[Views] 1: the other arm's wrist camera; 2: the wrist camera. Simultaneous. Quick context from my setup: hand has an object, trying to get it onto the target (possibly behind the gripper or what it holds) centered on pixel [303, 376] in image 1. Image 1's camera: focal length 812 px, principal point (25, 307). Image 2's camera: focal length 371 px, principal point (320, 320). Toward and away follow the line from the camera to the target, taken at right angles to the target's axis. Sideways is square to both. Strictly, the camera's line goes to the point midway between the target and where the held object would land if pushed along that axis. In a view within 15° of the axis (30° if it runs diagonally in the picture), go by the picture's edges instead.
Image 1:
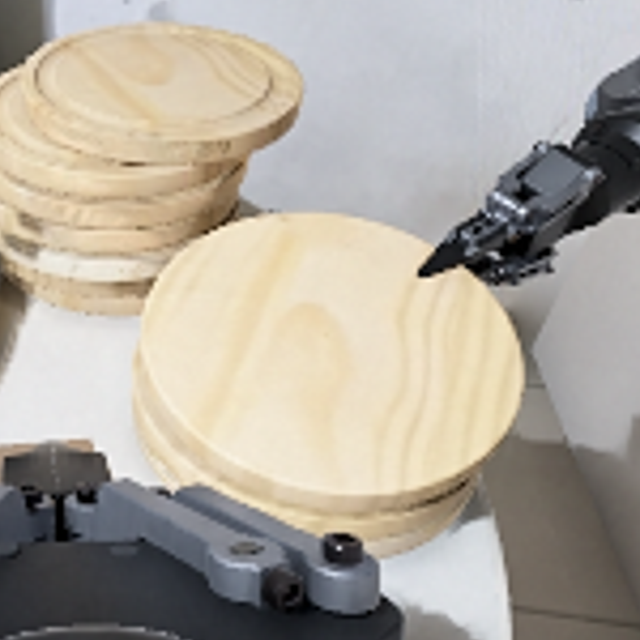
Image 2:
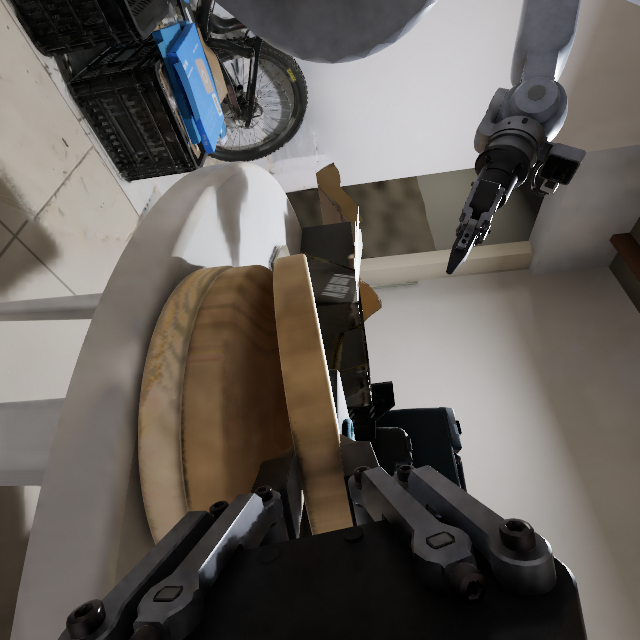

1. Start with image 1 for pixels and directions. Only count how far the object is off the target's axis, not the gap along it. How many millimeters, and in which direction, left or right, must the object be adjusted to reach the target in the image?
4 mm, left

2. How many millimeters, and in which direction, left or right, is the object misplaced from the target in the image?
4 mm, right

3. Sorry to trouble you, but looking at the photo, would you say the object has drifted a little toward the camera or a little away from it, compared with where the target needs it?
away

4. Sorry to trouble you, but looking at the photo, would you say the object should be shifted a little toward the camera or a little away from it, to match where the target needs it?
toward

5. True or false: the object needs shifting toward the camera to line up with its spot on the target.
True

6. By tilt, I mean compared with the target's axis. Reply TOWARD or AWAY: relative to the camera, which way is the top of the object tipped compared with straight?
TOWARD

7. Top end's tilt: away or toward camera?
toward

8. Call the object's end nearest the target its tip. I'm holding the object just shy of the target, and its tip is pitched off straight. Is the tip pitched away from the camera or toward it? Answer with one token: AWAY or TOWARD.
AWAY
